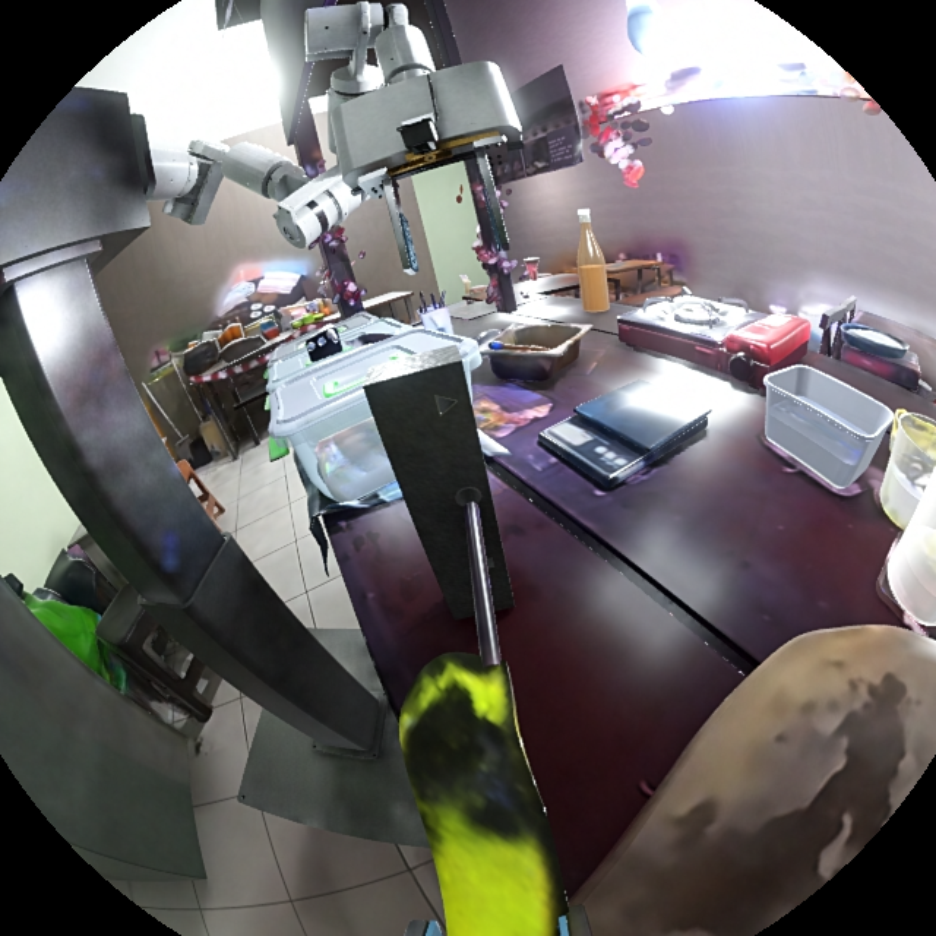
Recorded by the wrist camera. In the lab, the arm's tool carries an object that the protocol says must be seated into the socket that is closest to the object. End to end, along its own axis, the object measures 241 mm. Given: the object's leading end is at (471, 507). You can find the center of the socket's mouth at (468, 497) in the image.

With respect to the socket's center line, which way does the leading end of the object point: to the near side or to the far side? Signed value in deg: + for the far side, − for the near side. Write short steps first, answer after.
Leading end at (471, 507)
50 mm back along its center line: (484, 582)
If it were straight, that would be at (485, 577)
The difference has a component of 4.7 px to the far side
At about 1.4 px/mm, that's 4.7 / 1.4 = 3.4 mm
Its tail end leans asin(3.4 / 50) = 4° that way, so its leading end points to the near side
So: -4

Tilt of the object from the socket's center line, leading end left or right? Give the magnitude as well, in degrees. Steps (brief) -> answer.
Leading end at (471, 507)
50 mm back along its center line: (484, 582)
If it were straight, that would be at (485, 577)
The difference has a component of 2.3 px left
At about 2.25 px/mm, that's 2.3 / 2.25 = 1.0 mm
Its tail end leans asin(1.0 / 50) = 1° that way, so its leading end points right
So: 1° right

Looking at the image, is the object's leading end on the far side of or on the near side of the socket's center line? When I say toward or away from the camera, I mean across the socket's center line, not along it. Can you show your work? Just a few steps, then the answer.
Leading end at (471, 507), socket at (468, 497)
Gap along the axis ≈ 6.7 mm
Pushed straight in, it lands at (469, 499)
Its miss has a component of 2.9 px to the far side
Scale that way ≈ 1.42 px/mm
Offset = 2.9 / 1.42 = 2.0 mm
So: far side

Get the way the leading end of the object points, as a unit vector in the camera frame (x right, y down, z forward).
[-0.11, -0.60, 0.79]
